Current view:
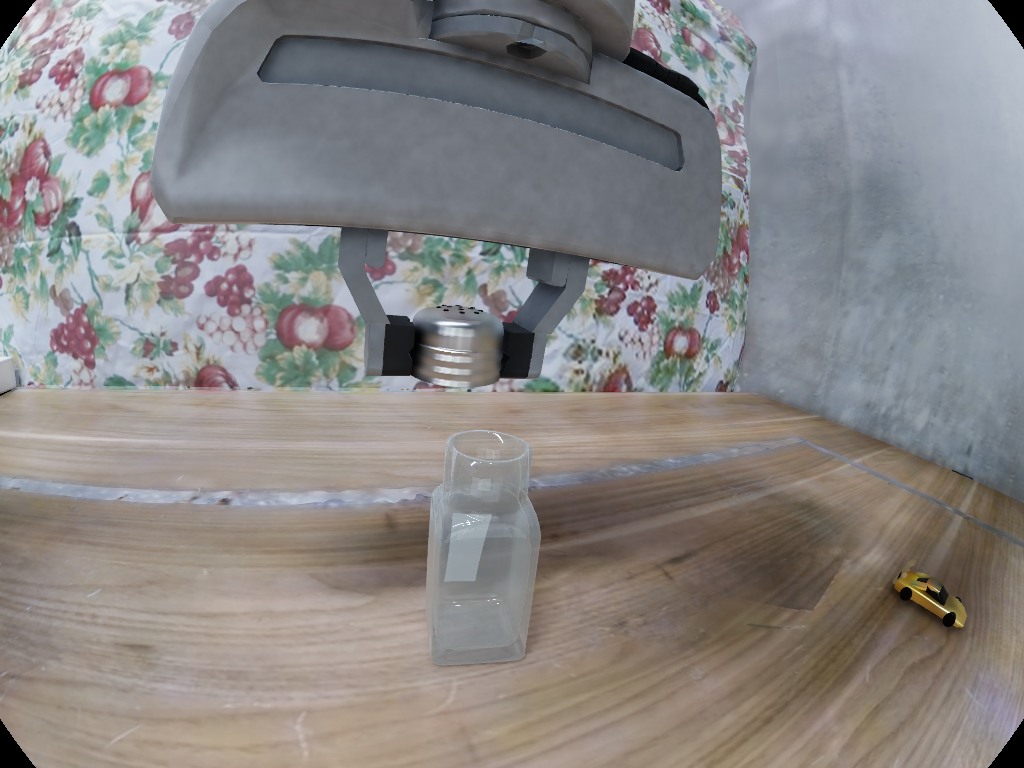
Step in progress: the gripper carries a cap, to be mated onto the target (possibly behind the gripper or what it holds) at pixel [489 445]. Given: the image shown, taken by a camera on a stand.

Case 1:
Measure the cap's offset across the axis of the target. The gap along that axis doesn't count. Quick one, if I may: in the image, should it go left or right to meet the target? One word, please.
right
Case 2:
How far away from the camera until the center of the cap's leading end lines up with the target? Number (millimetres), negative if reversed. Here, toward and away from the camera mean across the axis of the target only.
-7.8
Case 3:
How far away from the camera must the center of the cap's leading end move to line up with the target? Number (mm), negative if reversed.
-7.8
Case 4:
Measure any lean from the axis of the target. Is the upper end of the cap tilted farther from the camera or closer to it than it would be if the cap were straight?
closer
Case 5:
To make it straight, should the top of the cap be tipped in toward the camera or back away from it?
It should be tipped 5 degrees back away from the camera.
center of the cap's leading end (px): [453, 371]
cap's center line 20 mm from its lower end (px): [459, 314]
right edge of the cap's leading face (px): [500, 376]
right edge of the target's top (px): [532, 448]
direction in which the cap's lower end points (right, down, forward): [-0.13, 0.94, 0.31]
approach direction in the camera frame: [-0.11, 0.97, 0.23]
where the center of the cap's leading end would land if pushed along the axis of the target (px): [448, 433]
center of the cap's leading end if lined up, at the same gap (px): [495, 380]
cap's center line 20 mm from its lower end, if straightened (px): [458, 313]
